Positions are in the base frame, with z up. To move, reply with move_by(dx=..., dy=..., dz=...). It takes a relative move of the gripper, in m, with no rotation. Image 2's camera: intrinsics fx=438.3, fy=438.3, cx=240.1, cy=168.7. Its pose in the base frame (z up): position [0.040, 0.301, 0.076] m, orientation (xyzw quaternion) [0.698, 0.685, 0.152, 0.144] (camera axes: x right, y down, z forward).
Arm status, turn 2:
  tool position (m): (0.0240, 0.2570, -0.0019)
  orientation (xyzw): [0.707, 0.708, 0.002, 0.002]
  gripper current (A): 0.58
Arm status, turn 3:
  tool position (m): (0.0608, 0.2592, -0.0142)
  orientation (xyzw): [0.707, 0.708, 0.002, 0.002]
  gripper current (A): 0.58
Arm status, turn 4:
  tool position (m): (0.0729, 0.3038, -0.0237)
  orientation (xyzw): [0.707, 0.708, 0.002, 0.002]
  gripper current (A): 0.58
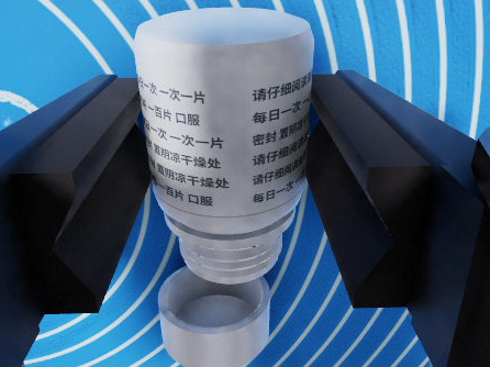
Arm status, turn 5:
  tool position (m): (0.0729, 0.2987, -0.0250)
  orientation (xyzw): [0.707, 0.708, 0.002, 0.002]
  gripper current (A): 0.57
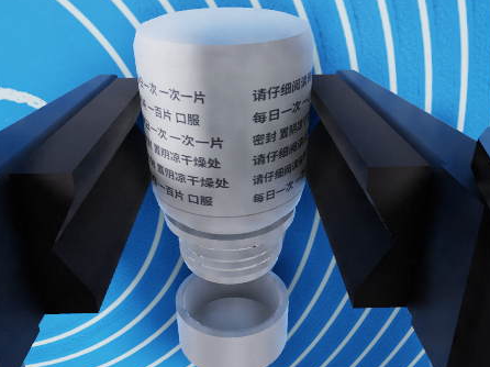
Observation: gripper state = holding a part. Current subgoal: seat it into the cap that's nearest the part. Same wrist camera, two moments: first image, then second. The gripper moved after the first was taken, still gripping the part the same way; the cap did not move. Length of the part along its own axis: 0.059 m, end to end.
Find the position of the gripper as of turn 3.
(0.0608, 0.2592, -0.0142)

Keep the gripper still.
move_by(dx=0.0000, dy=0.0000, dz=0.0000)

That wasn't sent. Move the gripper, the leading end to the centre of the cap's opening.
move_by(dx=0.0158, dy=-0.0002, dz=-0.0019)
